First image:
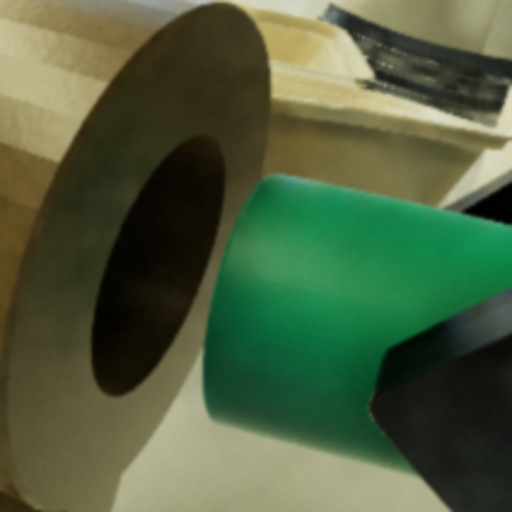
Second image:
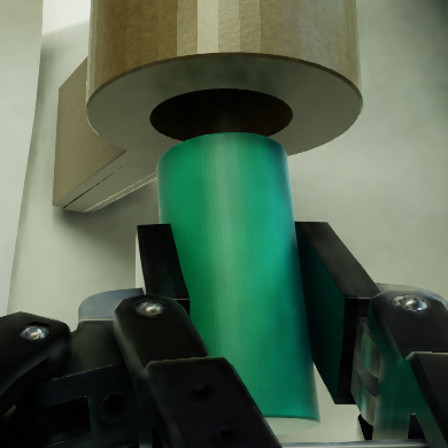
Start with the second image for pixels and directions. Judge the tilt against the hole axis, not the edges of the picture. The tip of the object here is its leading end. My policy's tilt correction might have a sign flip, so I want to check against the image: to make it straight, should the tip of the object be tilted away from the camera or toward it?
The tip should be tilted toward the camera.
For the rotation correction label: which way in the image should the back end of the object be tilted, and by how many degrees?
Left, 5°
